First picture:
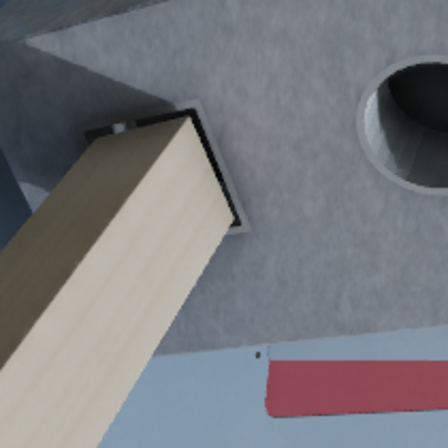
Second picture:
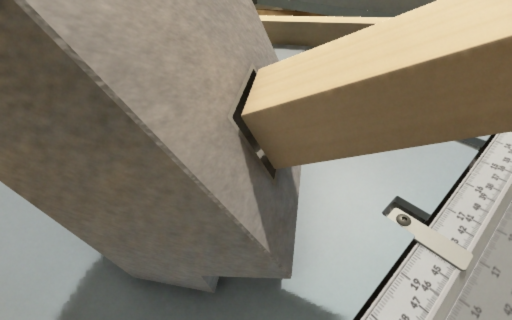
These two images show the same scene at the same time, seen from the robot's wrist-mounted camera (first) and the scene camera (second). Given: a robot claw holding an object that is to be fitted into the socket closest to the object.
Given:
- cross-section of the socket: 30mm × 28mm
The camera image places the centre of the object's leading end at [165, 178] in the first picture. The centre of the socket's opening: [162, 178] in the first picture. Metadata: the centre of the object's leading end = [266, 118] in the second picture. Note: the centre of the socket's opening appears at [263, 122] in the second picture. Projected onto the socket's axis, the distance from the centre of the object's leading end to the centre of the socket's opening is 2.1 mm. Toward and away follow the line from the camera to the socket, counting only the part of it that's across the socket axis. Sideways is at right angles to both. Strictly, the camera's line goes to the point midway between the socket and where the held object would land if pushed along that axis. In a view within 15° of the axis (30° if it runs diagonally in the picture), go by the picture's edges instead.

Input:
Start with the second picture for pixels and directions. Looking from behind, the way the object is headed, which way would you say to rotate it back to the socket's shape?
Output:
Clockwise.
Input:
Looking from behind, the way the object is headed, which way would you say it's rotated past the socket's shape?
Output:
Counterclockwise.
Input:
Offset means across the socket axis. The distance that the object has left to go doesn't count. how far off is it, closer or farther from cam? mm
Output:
closer, 2 mm
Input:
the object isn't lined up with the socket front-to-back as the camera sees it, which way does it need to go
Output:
back, away from the camera
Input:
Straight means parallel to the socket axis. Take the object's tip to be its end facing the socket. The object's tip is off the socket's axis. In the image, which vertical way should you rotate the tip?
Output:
Down
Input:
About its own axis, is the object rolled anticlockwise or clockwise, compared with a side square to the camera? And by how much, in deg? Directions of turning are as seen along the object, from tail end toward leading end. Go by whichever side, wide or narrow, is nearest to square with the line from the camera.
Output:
Anticlockwise, 34°
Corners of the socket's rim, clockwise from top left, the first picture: [82, 131], [194, 107], [242, 225], [133, 243]
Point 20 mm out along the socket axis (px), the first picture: [131, 227]
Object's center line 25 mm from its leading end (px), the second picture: [341, 98]
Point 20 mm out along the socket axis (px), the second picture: [319, 105]
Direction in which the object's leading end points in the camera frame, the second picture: [-0.87, 0.16, 0.46]
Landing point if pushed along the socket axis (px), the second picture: [260, 120]
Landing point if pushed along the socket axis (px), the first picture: [168, 173]
